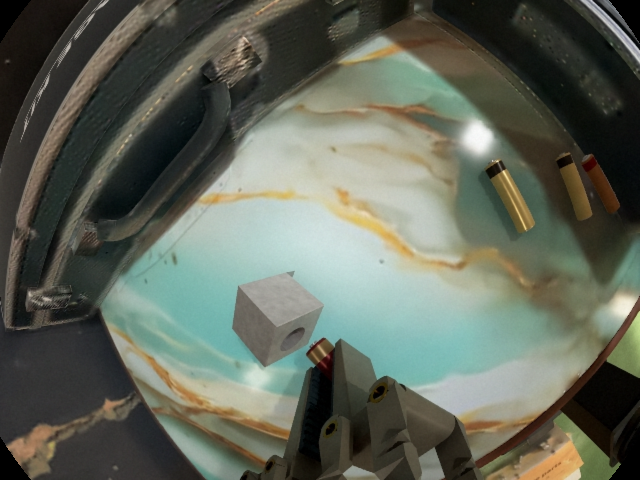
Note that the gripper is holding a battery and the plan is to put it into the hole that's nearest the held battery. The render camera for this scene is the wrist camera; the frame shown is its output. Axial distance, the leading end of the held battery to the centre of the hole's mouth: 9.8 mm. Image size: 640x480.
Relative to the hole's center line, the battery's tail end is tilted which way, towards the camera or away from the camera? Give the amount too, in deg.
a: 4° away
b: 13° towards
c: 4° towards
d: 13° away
d

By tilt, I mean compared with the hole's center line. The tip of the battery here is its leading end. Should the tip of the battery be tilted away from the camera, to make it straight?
Yes

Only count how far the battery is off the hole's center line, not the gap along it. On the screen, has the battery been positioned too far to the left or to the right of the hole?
It has been positioned too far to the right.

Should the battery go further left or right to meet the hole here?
left

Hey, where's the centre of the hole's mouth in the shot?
(292, 339)

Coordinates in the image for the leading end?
(312, 343)

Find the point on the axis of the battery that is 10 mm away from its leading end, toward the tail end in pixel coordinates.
(326, 357)

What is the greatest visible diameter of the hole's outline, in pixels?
32 px

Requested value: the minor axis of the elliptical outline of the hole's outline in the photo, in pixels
12 px

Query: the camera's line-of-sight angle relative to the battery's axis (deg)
84°

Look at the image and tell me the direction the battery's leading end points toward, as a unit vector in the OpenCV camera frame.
[-0.69, -0.63, 0.35]

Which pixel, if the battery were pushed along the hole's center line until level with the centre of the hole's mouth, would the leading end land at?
(300, 331)
